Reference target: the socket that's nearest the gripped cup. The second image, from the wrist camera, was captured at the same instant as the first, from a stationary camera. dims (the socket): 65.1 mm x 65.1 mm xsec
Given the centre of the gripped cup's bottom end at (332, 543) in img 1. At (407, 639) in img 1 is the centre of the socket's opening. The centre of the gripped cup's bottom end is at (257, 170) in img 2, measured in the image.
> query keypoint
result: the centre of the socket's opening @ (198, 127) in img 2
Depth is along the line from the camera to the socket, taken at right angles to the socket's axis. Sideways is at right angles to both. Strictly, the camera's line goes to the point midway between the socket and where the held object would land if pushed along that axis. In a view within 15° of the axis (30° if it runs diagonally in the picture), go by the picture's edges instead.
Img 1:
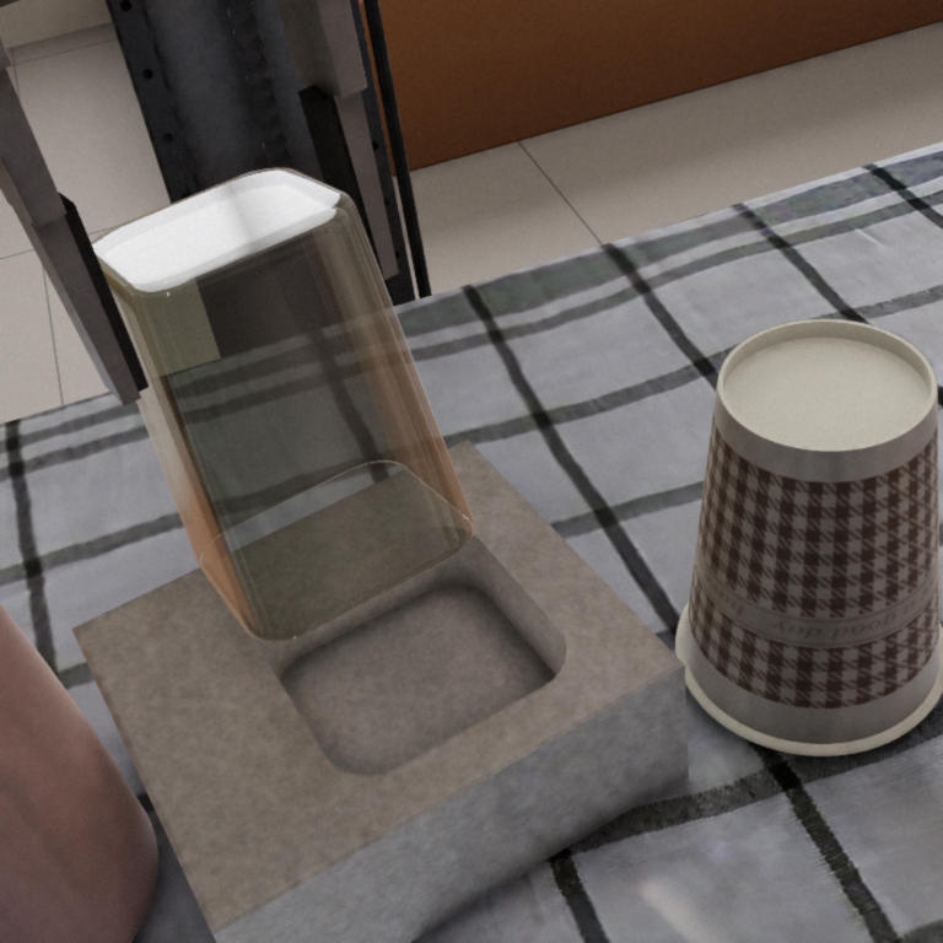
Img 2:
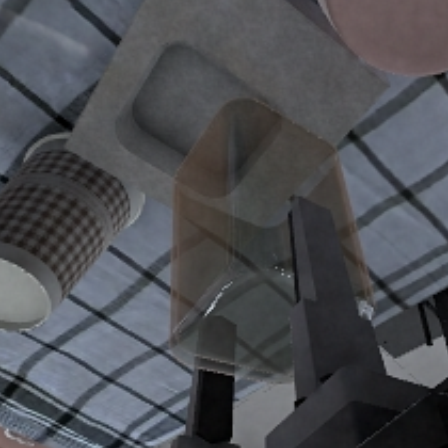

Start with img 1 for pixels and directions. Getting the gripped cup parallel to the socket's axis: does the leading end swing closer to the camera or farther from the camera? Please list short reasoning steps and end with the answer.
If it were straight, the gripped cup would be seen about 47° from end-on
It's seen about 58° from end-on
Its rear end leans 58 - 47 = 11° farther from the camera, so its leading end points closer to the camera
So: farther
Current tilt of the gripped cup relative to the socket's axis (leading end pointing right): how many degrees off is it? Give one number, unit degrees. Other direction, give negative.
4
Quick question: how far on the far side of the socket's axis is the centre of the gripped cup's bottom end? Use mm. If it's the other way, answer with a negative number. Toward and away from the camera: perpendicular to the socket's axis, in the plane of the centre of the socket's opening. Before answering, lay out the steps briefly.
Img 1: leading end at (332, 543), socket at (407, 639)
Img 2: leading end at (257, 170), socket at (198, 127)
Let g be the gap along the axis, d the offset away from img 1's camera, and s the offset to the right in img 1
s ≈ -12.1 mm
In img 1 it looks 29.4 mm out along the axis: 0.67 g + 0.75 d + 0.02 s = 29.4
In img 2 it looks 33.5 mm across the axis (right is positive): 0.93 d - 0.36 s = 33.5
Solving: g = 9.2 mm, d = 31.3 mm
So: 31.3
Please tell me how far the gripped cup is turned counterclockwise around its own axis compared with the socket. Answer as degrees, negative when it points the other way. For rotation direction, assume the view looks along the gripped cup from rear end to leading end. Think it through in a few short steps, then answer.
Across its leading end, its midline runs from (223, 600) to (436, 489)
Matched to the socket, that would run from (222, 599) to (437, 490)
So it's rolled about 1° counterclockwise
So: 1
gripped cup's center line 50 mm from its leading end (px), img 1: (270, 379)
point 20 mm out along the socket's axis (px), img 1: (394, 585)
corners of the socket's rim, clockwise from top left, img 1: (241, 619), (456, 512), (587, 661), (348, 794)
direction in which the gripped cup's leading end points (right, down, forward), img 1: [0.25, 0.83, 0.51]
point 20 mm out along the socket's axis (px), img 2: (187, 146)
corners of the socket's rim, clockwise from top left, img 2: (169, 28), (293, 117), (220, 206), (105, 137)
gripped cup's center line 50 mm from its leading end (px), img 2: (265, 244)
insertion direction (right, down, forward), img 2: [0.01, -0.54, 0.84]
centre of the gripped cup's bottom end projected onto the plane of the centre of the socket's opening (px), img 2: (259, 160)
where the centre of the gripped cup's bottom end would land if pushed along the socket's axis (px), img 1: (339, 568)
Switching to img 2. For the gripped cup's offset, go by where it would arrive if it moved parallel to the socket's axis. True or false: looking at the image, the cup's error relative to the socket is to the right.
True
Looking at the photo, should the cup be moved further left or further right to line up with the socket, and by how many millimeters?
Further left, 33.1 mm
